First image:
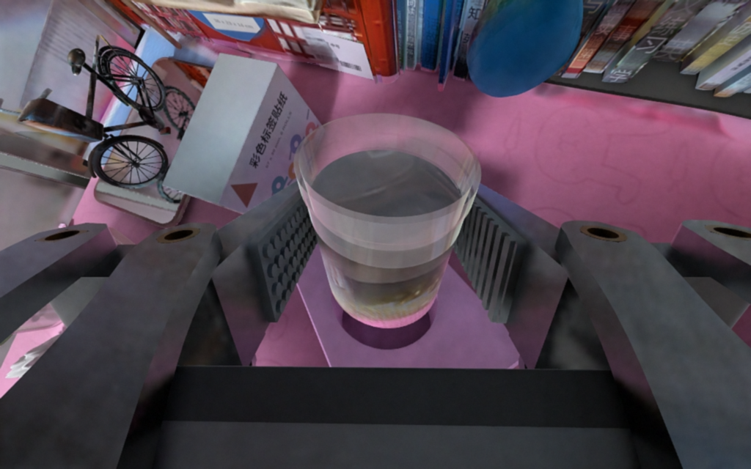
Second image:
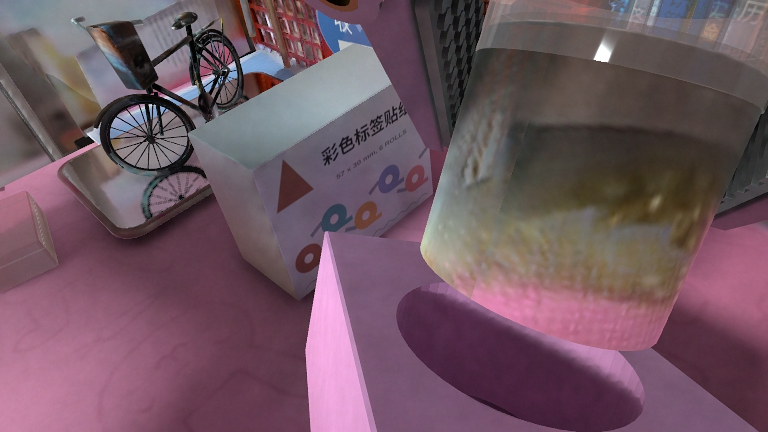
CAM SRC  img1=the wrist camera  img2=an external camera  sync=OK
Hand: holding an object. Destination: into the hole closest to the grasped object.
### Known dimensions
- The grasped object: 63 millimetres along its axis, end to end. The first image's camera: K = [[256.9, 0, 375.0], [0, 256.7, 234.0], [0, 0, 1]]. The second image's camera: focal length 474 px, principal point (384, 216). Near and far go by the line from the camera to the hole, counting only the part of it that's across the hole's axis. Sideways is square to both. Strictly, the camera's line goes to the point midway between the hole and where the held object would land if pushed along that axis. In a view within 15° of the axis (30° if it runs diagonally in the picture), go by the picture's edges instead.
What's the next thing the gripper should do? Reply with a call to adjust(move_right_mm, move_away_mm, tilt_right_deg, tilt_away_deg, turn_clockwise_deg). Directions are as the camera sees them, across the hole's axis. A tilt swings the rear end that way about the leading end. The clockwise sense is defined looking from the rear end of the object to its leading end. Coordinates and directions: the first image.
adjust(-0.5, -2.7, -3, -1, 0)

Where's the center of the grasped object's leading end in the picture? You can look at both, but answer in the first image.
(382, 272)

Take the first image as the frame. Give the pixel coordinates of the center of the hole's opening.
(383, 290)

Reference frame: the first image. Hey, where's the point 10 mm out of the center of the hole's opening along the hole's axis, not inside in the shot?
(382, 280)

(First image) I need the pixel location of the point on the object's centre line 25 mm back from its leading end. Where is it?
(383, 238)

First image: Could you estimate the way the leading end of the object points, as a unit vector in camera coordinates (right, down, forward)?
[0.01, 0.66, 0.75]

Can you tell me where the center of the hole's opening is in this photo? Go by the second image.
(512, 338)

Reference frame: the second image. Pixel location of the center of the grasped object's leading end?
(529, 282)

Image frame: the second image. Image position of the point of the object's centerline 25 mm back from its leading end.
(568, 174)

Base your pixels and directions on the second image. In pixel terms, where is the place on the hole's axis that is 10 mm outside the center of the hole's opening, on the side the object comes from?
(523, 298)

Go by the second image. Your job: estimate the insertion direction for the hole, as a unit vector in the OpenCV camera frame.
[-0.19, 0.95, 0.26]

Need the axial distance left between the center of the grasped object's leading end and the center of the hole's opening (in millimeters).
13 mm

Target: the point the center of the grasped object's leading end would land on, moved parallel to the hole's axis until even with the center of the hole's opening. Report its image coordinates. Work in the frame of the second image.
(514, 333)

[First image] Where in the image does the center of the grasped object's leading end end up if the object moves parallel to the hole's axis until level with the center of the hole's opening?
(383, 286)
